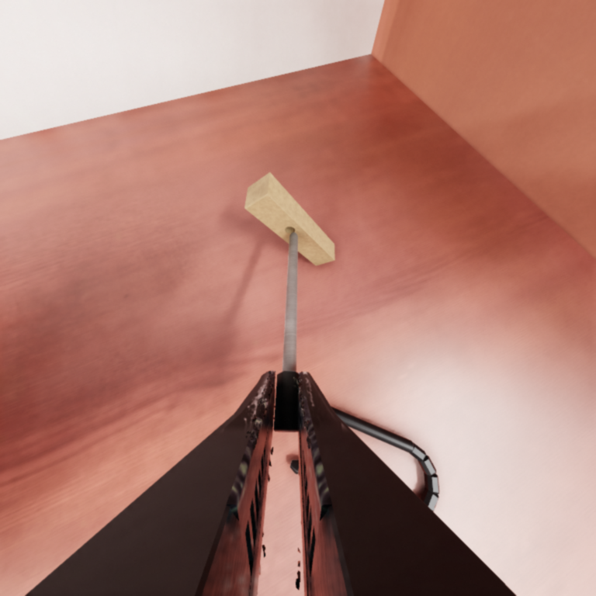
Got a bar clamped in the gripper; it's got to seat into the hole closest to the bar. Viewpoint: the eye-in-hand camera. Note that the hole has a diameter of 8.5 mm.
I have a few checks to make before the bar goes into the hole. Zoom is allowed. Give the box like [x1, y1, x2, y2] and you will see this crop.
[250, 200, 350, 300]
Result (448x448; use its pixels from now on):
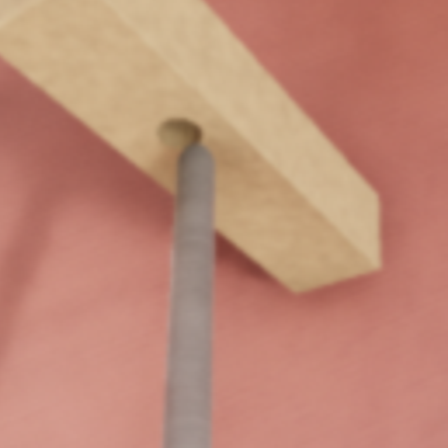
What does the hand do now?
Tilt the bar's back end 17° away from the camera, pivoting on its leading end. Shift the bar 3 mm left and 1 mm toward the camera. Then push it straight in.
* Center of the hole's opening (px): (179, 134)
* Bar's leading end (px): (196, 154)
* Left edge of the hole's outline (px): (156, 132)
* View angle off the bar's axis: 36°
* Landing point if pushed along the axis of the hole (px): (197, 140)
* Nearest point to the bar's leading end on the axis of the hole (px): (178, 147)
